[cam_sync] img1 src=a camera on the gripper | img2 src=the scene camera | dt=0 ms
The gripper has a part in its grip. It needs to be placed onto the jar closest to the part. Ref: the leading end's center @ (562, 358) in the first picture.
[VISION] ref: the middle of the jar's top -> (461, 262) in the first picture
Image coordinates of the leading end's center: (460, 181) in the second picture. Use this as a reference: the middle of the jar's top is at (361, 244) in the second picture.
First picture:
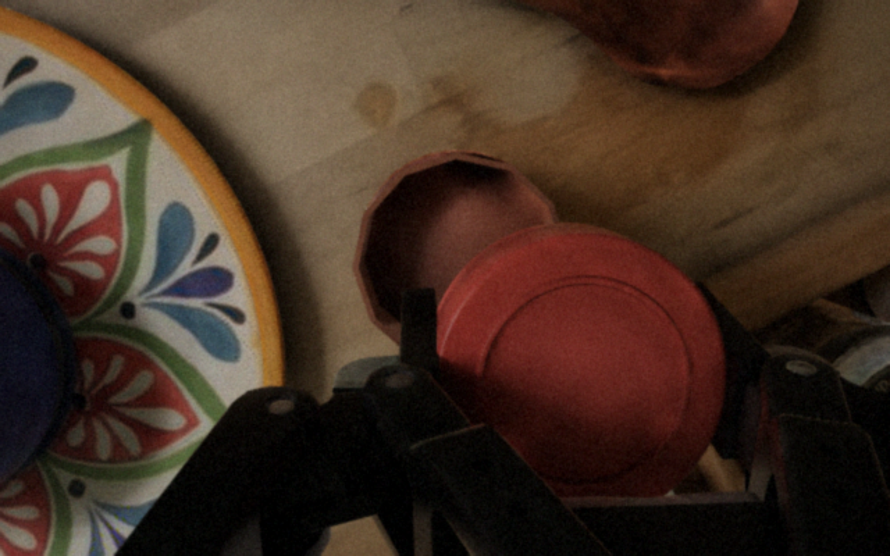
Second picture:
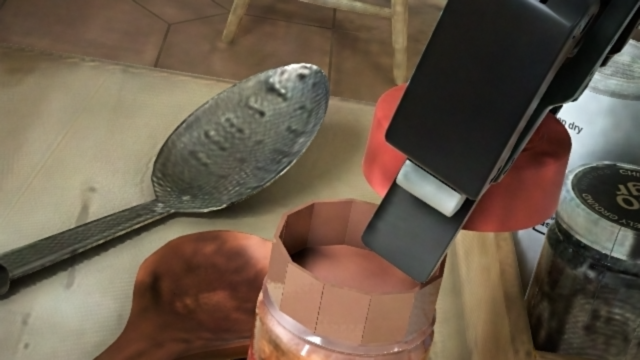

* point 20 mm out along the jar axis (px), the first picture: (465, 275)
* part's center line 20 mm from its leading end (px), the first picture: (583, 383)
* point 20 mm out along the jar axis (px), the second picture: (374, 184)
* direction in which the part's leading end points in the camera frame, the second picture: [-0.15, 0.87, 0.47]
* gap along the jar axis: 19.4 mm
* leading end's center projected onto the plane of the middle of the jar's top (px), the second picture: (445, 238)
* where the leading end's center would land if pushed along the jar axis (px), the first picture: (547, 337)

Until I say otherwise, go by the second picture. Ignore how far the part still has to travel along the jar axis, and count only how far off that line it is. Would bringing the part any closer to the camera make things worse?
No

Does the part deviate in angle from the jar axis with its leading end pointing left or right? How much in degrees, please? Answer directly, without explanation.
right, 1°

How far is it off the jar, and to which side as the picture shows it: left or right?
23.1 mm to the right

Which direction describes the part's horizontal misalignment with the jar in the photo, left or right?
Right

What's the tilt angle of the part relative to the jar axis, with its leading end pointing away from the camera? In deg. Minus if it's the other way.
-1

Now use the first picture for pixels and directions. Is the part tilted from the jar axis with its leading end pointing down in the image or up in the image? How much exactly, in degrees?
down, 1°

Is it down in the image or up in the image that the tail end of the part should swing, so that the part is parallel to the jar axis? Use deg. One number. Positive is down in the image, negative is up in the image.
1

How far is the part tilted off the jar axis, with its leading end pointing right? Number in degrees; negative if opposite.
-1
